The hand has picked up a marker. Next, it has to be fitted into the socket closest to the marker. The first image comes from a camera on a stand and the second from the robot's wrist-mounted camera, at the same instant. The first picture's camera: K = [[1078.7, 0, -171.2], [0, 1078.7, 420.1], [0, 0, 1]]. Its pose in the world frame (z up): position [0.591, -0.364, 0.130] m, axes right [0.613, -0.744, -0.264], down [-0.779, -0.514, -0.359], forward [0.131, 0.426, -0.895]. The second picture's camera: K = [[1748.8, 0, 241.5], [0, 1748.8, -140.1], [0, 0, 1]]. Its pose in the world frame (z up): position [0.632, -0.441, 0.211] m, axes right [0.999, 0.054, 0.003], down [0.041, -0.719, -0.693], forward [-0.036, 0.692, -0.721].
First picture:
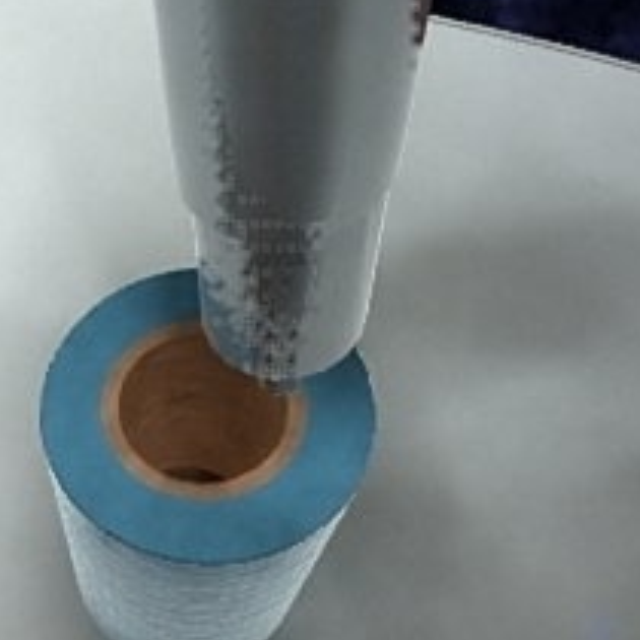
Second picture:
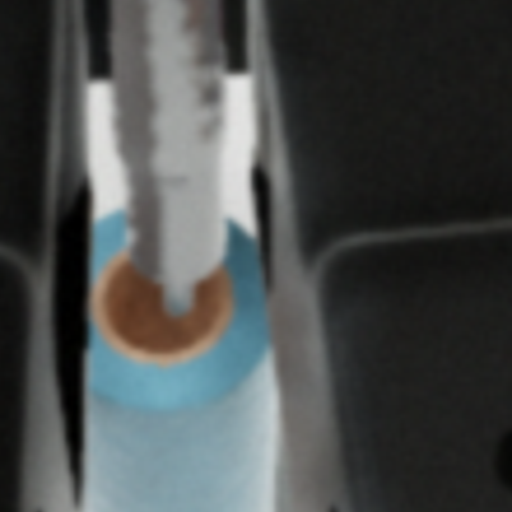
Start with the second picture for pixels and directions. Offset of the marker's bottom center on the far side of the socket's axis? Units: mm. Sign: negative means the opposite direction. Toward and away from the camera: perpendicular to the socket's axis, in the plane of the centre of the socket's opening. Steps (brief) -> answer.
The second picture: bottom at x=178, y=310, socket at x=163, y=299
The first picture: bottom at x=278, y=385, socket at x=201, y=406
Let g be the gap along the axis, d the offset away from the second picture's camera, and s the offset to the right in the second picture
s ≈ 1.5 mm
In the second picture it looks -1.2 mm out along the axis: 0.5 g + 0.87 d - 0.01 s = -1.2
In the first picture it looks 4.9 mm across the axis (right is positive): -0.95 d + 0.33 s = 4.9
Solving: g = 5.7 mm, d = -4.6 mm
Answer: -4.6

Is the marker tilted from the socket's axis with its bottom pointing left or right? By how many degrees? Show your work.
Bottom at x=178, y=310
30 mm back along its center line: x=169, y=107
If it were straight, that would be at x=170, y=133
The difference has a component of 0.2 px right
At about 11.53 px/mm, that's 0.2 / 11.53 = 0.0 mm
Its top leans asin(0.0 / 30) = 0° that way
Answer: 0°

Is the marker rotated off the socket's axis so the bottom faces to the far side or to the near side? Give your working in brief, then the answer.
Bottom at x=178, y=310
30 mm back along its center line: x=169, y=107
If it were straight, that would be at x=170, y=133
The difference has a component of 27.9 px to the far side
At about 9.48 px/mm, that's 27.9 / 9.48 = 2.9 mm
Its top leans asin(2.9 / 30) = 6° that way, so its bottom points to the near side
Answer: near side

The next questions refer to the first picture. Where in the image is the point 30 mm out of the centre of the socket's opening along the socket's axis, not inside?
x=227, y=188

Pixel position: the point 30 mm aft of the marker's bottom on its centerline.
x=286, y=105

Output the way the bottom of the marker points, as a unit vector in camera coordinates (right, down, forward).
[0.34, 0.40, 0.85]

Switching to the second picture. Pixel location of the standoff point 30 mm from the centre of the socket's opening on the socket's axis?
x=153, y=129

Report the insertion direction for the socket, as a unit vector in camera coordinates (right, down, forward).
[0.00, 0.69, 0.72]

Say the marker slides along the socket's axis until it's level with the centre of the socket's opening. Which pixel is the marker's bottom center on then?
x=180, y=339

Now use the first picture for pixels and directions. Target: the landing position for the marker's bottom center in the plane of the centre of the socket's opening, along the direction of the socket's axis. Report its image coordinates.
x=270, y=415

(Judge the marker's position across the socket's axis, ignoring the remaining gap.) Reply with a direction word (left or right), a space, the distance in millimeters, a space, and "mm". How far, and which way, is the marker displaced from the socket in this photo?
right 4.9 mm
